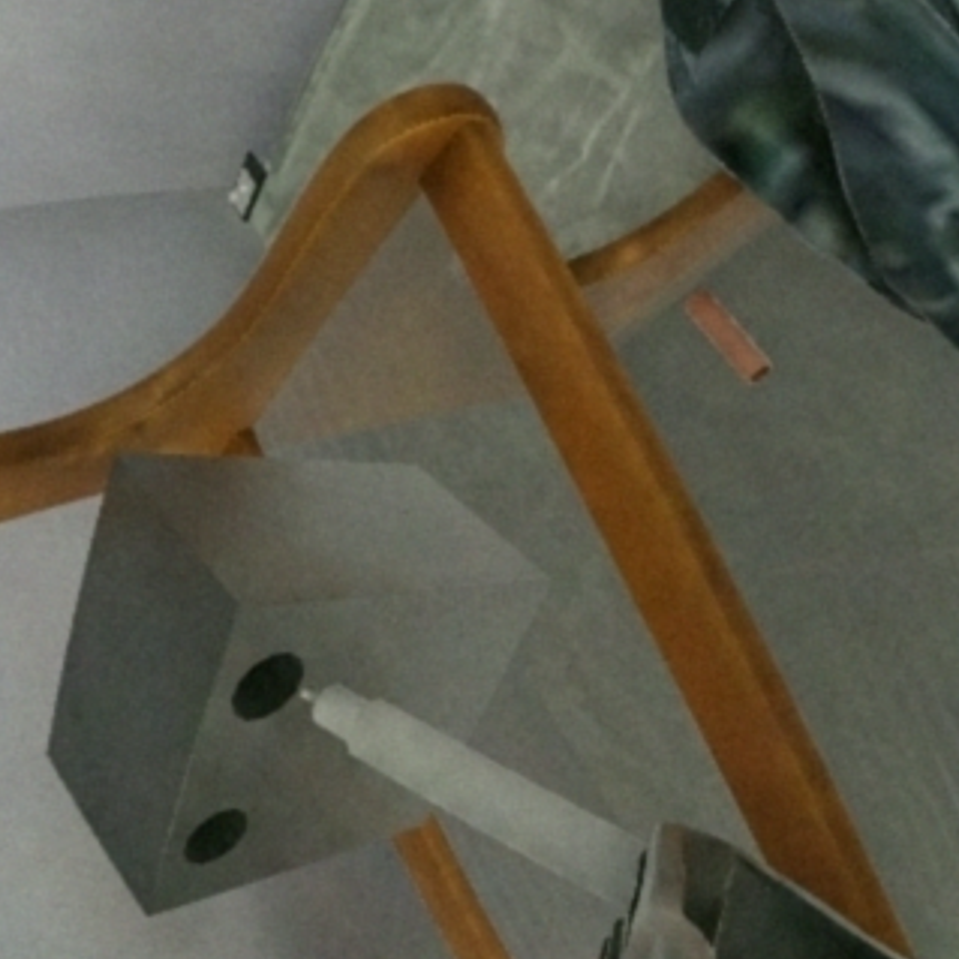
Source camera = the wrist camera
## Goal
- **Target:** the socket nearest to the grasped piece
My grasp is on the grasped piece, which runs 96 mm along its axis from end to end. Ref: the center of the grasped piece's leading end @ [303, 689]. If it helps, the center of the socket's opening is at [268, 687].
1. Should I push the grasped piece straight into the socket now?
Not yet. Swing the grasped piece's rear end 15° left, pivoting on its leading end. Shift the grasped piece 0.004 m left and 0.004 m to the near side. Then guide it straight in.

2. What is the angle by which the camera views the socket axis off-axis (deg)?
55°

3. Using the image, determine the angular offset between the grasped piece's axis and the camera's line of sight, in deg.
56°

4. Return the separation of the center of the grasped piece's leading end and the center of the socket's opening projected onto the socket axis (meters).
0.002 m

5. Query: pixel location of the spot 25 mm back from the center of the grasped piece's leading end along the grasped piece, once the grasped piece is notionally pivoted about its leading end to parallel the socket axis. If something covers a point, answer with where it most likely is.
[395, 791]

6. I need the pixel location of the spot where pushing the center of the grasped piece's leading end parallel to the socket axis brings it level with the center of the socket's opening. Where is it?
[296, 681]
